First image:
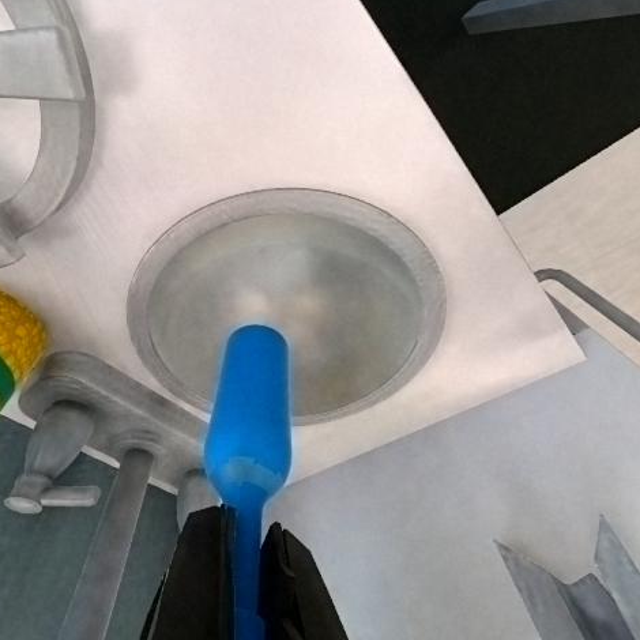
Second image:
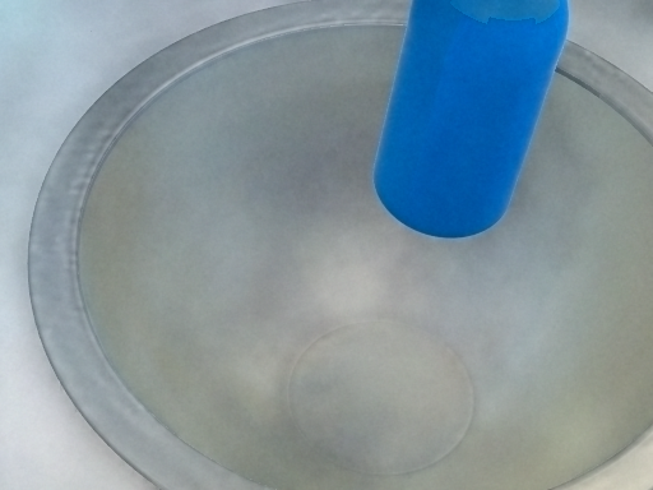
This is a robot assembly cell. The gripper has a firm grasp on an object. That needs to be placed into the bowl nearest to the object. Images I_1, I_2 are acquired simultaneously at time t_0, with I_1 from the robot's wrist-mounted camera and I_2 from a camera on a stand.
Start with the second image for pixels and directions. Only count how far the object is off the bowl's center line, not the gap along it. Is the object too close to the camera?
No.
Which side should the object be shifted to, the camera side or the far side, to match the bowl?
The camera side, 10 mm.
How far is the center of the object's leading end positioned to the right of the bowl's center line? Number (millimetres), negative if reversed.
9
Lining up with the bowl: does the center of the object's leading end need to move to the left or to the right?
left
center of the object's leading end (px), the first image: (257, 346)
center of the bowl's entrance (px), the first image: (282, 337)
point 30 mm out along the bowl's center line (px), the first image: (286, 388)
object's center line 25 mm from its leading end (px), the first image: (253, 387)
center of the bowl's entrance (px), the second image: (395, 237)
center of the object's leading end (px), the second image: (440, 189)
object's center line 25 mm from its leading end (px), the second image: (461, 113)
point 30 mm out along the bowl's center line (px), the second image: (406, 145)
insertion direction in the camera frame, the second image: [-0.04, 0.64, 0.77]
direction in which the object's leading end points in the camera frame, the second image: [-0.13, 0.63, 0.77]
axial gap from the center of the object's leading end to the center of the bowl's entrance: 7 mm
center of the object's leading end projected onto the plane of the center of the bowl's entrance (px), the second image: (437, 209)
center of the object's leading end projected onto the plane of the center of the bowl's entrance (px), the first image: (257, 336)
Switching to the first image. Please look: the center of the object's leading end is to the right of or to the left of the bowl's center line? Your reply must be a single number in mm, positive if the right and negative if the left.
-13
